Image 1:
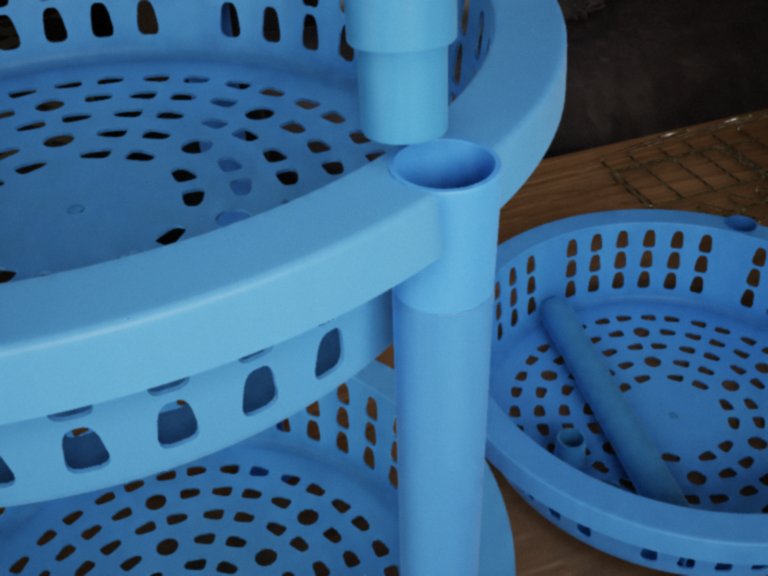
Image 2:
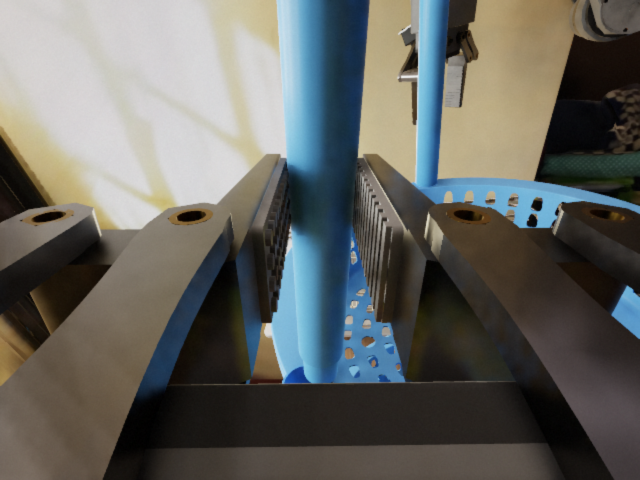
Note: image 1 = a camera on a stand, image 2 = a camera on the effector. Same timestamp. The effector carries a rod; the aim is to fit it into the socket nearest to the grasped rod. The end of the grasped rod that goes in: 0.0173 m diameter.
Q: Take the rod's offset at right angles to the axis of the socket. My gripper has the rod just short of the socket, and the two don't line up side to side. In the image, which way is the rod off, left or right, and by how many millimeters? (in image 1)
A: Left, 7.7 mm

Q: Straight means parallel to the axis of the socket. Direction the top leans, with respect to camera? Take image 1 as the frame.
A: Away from the camera.

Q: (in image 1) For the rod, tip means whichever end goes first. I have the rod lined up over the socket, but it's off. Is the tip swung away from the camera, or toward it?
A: Toward the camera.

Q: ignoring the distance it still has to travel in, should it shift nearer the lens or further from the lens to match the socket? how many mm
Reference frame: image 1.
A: nearer the lens, 7.0 mm
